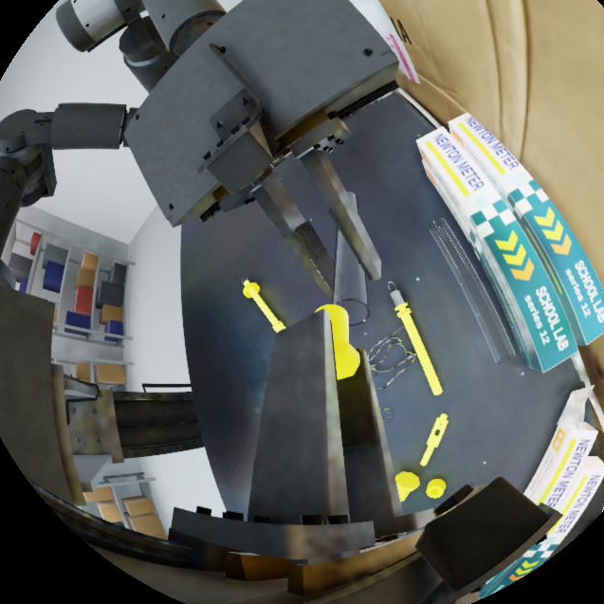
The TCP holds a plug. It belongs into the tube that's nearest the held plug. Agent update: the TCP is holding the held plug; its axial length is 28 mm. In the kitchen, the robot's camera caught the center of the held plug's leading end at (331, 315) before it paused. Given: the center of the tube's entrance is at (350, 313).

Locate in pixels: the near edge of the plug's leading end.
(331, 303)
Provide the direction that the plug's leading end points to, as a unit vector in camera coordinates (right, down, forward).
[0.04, -0.56, 0.82]
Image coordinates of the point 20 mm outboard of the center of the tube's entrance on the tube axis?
(350, 347)
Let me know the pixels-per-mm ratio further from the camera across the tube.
1.4
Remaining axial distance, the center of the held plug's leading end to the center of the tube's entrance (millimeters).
1.4 mm
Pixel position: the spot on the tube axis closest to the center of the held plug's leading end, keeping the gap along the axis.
(350, 315)
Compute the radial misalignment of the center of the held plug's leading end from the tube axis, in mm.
9.0 mm
